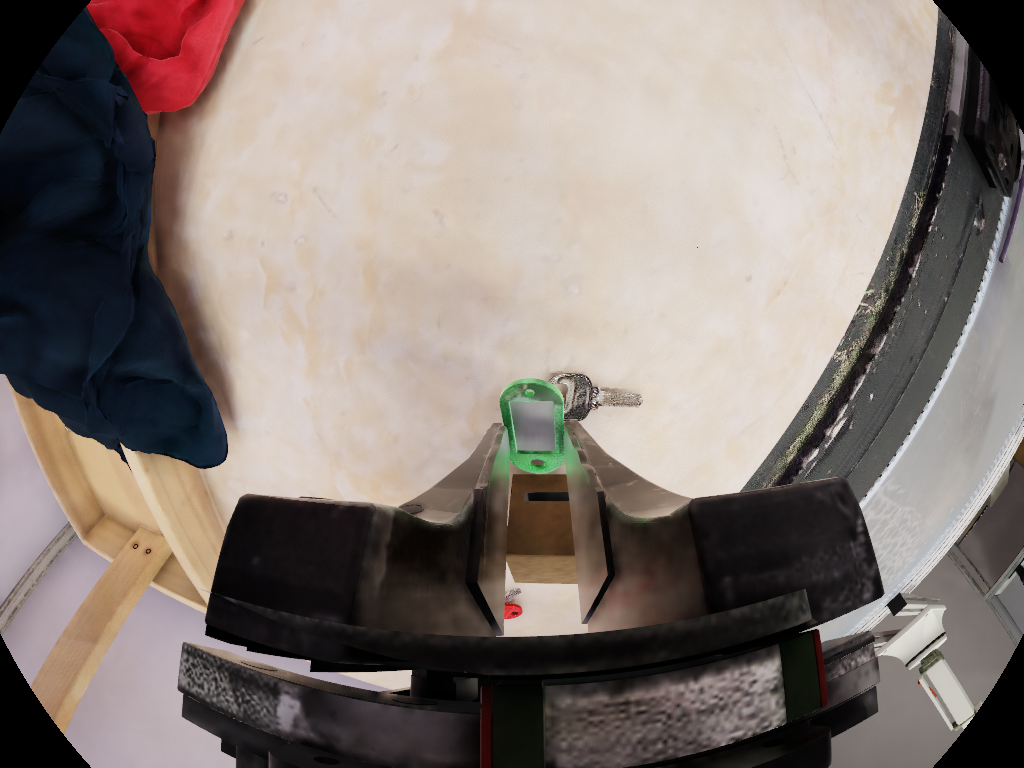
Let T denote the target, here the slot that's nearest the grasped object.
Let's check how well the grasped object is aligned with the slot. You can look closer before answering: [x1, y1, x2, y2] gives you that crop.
[470, 380, 640, 550]
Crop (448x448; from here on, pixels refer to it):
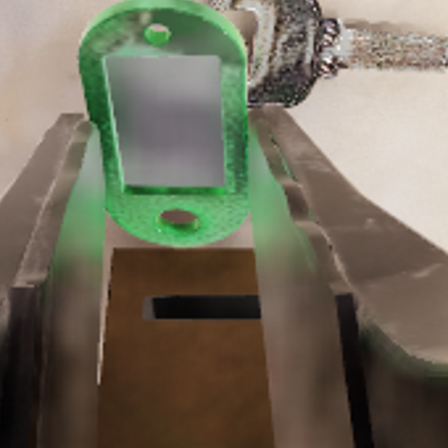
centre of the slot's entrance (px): (222, 307)
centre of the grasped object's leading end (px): (180, 241)
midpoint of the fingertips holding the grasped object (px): (170, 104)
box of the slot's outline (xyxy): [149, 295, 294, 319]
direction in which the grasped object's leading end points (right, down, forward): [0.11, 0.76, 0.64]
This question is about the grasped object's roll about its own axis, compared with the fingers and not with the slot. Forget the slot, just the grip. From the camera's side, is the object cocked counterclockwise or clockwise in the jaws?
clockwise
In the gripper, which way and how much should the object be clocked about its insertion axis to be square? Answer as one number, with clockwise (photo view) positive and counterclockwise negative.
-6.5°
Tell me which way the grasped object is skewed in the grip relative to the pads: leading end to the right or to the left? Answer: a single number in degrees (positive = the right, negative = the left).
3.0
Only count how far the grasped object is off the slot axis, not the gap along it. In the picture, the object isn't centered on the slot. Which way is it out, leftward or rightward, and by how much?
Leftward, 5.7 mm
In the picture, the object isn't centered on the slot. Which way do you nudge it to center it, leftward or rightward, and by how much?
Rightward, 5.7 mm
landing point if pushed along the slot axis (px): (186, 292)
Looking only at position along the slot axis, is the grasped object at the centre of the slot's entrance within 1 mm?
no
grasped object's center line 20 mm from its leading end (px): (171, 157)
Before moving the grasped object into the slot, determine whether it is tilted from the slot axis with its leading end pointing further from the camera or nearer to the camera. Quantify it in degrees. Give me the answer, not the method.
nearer, 4.1 degrees
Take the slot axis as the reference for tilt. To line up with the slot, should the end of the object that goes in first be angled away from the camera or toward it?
away
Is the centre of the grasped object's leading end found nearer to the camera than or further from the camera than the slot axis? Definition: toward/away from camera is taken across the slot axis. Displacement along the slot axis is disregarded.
further
